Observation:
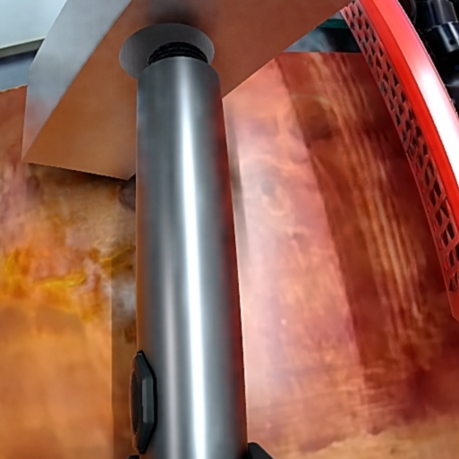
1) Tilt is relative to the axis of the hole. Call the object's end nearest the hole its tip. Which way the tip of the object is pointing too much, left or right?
It points too much to the right.
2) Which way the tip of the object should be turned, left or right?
It should be turned to the left.
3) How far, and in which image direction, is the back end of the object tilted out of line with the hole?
2° to the left
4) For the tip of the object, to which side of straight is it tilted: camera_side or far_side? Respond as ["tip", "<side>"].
["tip", "far_side"]
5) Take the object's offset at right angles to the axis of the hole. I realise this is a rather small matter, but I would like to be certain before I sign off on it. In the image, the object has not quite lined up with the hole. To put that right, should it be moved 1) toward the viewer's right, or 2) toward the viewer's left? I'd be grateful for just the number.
2
